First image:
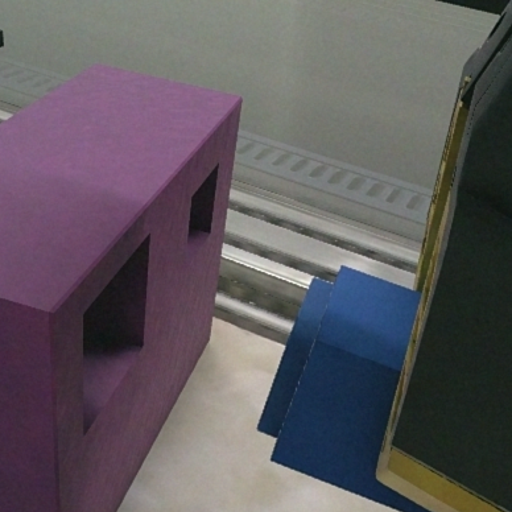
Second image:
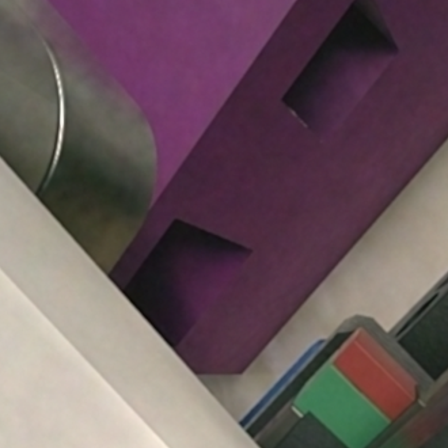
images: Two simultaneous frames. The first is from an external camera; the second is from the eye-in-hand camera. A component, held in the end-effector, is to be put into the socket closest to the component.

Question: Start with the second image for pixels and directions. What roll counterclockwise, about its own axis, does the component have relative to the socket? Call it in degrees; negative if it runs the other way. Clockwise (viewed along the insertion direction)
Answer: -4

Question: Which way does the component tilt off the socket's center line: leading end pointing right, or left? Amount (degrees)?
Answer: left, 2°

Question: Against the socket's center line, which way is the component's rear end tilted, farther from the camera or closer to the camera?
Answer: farther

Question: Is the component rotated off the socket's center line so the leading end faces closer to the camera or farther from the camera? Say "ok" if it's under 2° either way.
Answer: closer

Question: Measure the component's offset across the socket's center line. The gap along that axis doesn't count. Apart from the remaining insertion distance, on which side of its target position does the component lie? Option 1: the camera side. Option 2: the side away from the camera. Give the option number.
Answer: 1

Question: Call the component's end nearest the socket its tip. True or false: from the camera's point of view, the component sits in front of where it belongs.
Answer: True
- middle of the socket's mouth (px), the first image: [117, 332]
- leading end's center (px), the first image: [284, 352]
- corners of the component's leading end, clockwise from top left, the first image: [315, 270], [281, 365], [253, 437], [289, 334]
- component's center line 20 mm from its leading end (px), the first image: [375, 385]
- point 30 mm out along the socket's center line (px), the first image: [252, 372]
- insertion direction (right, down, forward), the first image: [-0.95, -0.27, 0.17]
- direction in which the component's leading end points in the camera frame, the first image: [-0.93, -0.34, 0.11]
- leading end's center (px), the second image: [292, 383]
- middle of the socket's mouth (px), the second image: [176, 292]
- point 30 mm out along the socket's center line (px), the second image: [261, 389]
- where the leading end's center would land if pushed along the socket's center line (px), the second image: [189, 267]
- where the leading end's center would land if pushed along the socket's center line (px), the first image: [130, 307]
